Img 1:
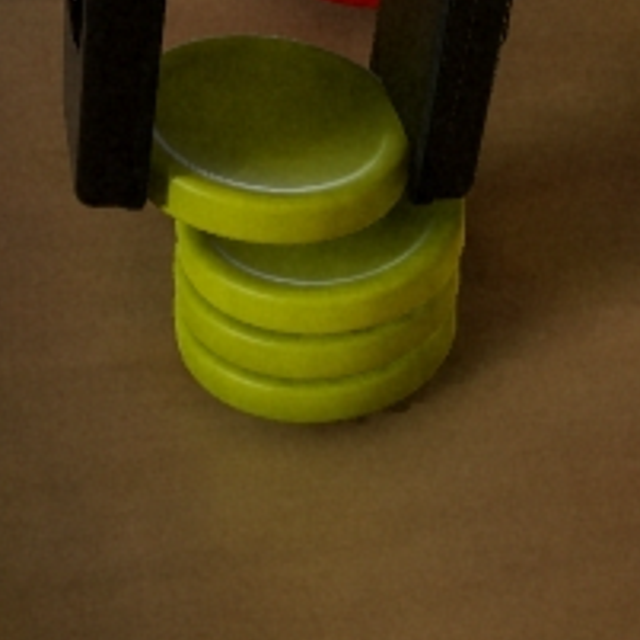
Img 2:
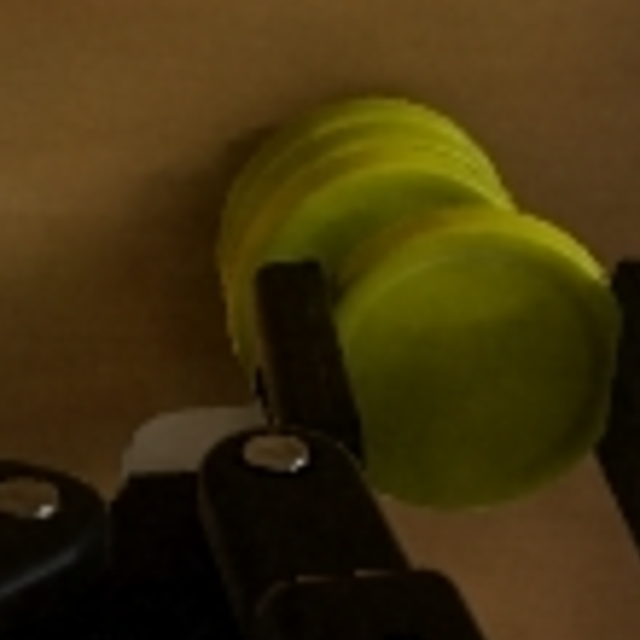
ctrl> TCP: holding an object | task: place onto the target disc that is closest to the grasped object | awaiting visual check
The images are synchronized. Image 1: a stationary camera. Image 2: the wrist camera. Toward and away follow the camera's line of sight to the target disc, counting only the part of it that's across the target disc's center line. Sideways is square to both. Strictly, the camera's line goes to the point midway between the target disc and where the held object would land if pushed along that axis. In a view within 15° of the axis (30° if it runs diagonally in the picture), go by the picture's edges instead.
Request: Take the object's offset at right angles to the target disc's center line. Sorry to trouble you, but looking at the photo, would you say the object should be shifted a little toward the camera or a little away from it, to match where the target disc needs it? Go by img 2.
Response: toward
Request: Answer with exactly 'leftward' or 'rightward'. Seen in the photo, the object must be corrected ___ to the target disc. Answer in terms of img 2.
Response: leftward
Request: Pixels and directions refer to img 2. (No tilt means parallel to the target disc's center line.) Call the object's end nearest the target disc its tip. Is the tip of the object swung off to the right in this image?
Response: Yes.
